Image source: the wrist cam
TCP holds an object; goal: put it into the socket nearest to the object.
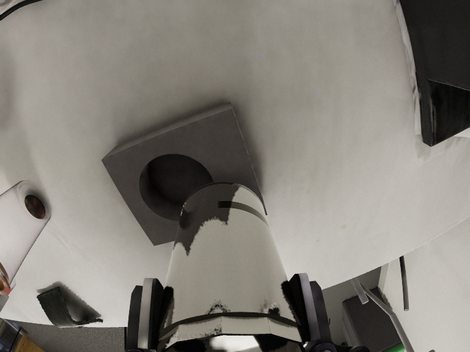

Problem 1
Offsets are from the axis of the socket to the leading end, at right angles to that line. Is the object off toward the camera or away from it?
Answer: away
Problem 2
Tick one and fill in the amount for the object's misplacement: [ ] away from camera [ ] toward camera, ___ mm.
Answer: Away from camera, 6 mm
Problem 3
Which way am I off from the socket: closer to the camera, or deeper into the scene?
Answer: Deeper into the scene.
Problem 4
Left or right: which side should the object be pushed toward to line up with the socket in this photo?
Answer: left
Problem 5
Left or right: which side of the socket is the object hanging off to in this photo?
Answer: right
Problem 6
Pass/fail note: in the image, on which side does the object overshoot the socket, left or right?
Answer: Right
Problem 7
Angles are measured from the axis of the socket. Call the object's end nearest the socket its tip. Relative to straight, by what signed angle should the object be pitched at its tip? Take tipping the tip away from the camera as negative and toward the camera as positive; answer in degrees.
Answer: +5°
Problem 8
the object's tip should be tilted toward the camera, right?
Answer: yes
